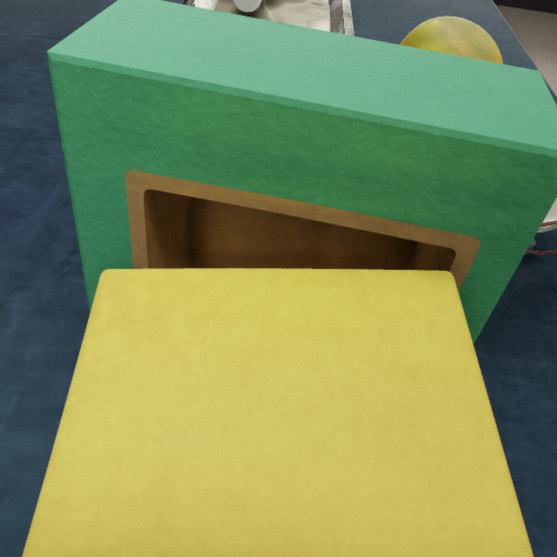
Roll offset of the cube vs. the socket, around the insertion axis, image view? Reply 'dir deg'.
ccw 6
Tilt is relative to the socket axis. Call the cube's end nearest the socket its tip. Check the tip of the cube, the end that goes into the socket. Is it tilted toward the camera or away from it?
Toward the camera
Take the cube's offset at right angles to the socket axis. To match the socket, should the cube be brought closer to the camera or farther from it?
Farther
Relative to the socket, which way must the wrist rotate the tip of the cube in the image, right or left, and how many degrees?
Right, 11 degrees
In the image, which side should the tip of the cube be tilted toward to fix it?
Right
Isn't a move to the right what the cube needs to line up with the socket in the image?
No
